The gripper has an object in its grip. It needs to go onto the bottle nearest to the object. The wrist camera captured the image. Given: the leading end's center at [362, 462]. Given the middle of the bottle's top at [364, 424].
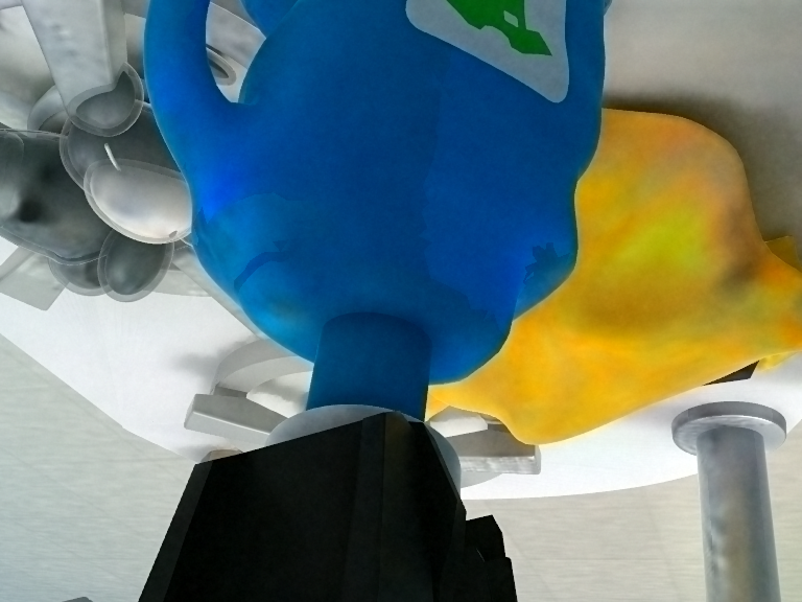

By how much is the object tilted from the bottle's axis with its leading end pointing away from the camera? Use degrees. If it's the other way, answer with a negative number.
11.4

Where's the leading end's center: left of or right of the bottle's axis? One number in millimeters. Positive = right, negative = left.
0

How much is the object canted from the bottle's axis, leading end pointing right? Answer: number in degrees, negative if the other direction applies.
-0.9

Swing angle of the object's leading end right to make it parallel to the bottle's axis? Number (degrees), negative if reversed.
0.9
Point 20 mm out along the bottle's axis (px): [341, 580]
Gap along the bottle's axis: 5 mm
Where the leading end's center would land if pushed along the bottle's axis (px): [367, 425]
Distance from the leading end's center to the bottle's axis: 0 mm
